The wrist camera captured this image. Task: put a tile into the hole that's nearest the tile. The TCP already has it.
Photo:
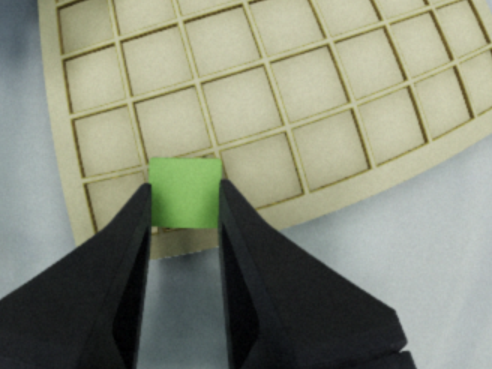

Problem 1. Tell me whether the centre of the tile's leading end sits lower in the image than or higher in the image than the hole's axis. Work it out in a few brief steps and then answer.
Leading end at (185, 192), hole at (188, 193)
Gap along the axis ≈ 11.8 mm
Pushed straight in, it lands at (190, 189)
Its miss has a component of 4.3 px toward the top of the picture
Scale that way ≈ 2.51 px/mm
Offset = 4.3 / 2.51 = 1.7 mm
So: Higher

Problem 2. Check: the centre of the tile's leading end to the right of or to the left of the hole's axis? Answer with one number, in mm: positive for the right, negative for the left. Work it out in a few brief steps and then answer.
Leading end at (185, 192), hole at (188, 193)
Gap along the axis ≈ 11.8 mm
Pushed straight in, it lands at (190, 189)
Its miss has a component of 1.3 px to the right
Scale that way ≈ 2.56 px/mm
Offset = 1.3 / 2.56 = 0.5 mm
So: 0.5

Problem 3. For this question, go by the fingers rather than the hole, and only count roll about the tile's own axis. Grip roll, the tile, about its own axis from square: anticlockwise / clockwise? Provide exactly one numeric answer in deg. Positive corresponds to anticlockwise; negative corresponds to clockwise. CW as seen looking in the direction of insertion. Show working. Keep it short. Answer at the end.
Across its leading end, its midline runs from (150, 190) to (220, 192)
Square in the fingers, that would run from (150, 190) to (220, 192)
So it's rolled about 0°
So: 0

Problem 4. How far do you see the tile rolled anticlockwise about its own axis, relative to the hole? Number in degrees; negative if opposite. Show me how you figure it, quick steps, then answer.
Across its leading end, its midline runs from (150, 190) to (220, 192)
Matched to the hole, that would run from (151, 200) to (219, 183)
So it's rolled about 16° clockwise
So: -16
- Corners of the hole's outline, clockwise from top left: (148, 169), (213, 153), (230, 216), (164, 231)
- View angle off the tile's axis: 10°
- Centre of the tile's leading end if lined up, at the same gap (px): (183, 196)
